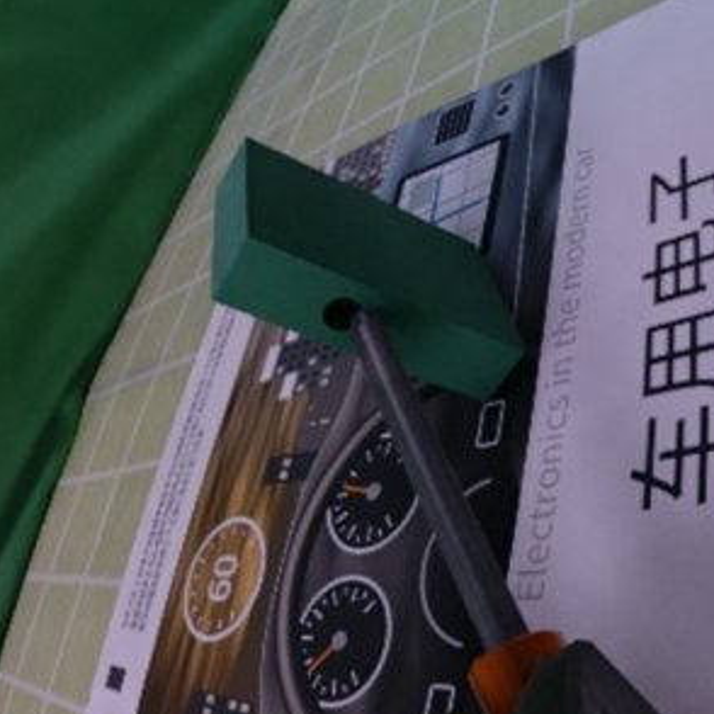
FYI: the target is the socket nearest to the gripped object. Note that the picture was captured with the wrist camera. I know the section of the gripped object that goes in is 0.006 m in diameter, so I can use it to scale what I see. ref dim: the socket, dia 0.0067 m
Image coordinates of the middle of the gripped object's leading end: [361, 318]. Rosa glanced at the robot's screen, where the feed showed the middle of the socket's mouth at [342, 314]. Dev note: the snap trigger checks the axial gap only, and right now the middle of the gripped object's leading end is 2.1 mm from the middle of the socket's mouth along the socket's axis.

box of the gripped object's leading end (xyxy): [347, 307, 375, 329]
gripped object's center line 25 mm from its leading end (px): [414, 438]
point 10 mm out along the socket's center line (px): [350, 352]
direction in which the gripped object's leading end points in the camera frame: [-0.37, -0.67, 0.65]
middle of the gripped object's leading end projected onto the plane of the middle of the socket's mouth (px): [360, 311]
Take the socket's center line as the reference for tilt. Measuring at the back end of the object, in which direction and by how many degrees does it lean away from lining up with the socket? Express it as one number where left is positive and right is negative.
-8°
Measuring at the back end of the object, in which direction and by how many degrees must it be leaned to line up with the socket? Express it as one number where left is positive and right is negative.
+8°
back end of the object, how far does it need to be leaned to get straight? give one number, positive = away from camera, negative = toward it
-11°
